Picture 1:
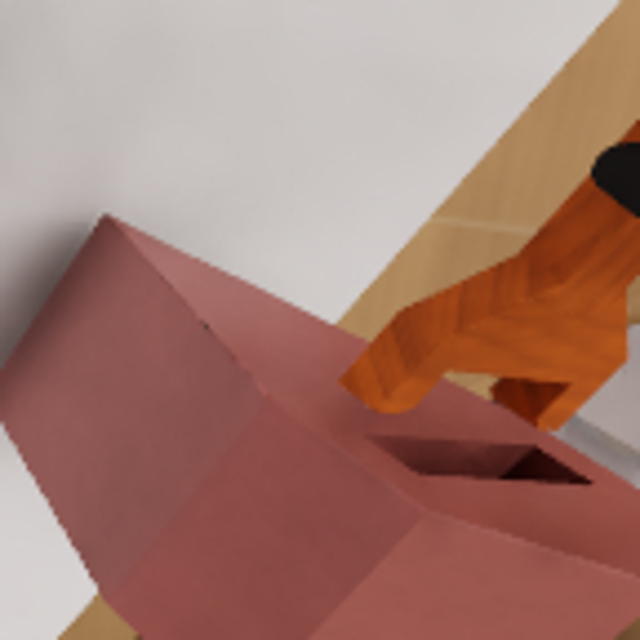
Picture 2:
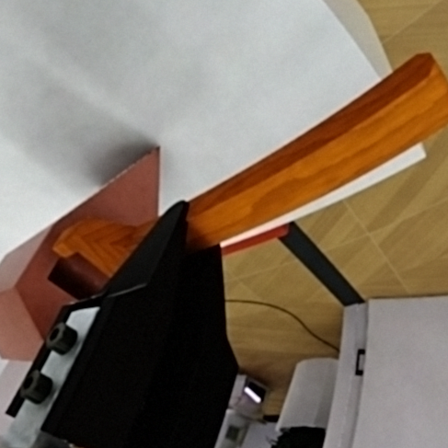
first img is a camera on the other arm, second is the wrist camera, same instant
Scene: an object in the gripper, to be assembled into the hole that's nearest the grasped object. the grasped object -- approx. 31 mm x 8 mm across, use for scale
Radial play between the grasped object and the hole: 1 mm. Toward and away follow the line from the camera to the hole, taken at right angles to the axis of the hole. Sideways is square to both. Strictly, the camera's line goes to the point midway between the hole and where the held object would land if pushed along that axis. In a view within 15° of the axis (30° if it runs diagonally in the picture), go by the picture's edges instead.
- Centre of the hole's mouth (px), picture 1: (477, 459)
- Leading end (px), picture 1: (444, 406)
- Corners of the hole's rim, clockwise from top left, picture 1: (360, 434), (534, 445), (598, 485), (417, 474)
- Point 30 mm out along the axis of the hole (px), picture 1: (608, 321)
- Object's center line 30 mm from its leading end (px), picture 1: (575, 266)
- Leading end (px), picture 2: (92, 268)
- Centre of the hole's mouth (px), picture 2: (91, 293)
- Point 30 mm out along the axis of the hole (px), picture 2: (143, 277)
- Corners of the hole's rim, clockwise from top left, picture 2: (60, 255), (131, 304), (121, 328), (46, 278)
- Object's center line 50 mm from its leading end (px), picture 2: (197, 224)
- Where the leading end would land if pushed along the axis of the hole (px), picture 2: (81, 272)
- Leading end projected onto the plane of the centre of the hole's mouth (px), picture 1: (414, 439)

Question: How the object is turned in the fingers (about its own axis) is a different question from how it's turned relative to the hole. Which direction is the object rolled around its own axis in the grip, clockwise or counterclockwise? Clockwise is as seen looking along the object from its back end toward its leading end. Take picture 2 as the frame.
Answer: Clockwise

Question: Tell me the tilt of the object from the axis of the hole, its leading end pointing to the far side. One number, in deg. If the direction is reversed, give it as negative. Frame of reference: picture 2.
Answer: 1

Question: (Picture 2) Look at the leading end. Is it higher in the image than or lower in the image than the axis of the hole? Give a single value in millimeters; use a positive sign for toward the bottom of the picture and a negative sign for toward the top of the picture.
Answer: -8.1

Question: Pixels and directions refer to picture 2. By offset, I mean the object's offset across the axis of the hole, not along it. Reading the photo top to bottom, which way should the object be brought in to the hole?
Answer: Toward the bottom

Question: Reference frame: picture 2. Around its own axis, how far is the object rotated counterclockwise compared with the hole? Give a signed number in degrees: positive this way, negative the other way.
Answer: -4

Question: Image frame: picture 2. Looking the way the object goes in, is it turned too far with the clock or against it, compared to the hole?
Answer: With it

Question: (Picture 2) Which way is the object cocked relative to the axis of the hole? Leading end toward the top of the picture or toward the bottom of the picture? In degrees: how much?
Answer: 0°
